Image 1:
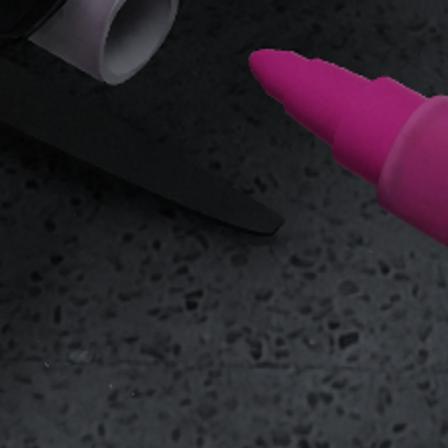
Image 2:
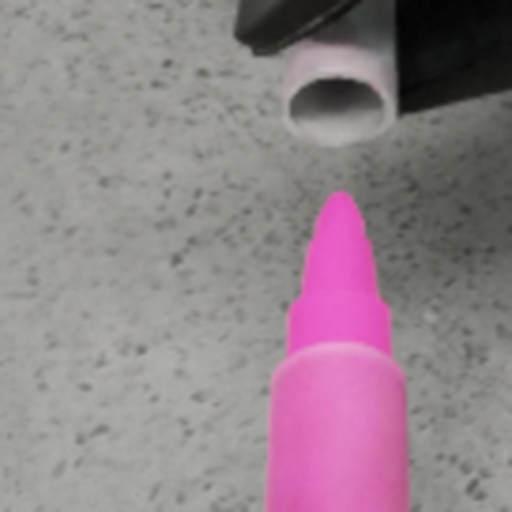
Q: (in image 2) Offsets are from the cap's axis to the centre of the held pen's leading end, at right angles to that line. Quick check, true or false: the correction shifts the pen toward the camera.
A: False

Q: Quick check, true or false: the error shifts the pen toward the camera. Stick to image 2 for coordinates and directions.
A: True

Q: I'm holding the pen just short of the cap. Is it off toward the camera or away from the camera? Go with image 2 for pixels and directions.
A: It's off toward the camera.
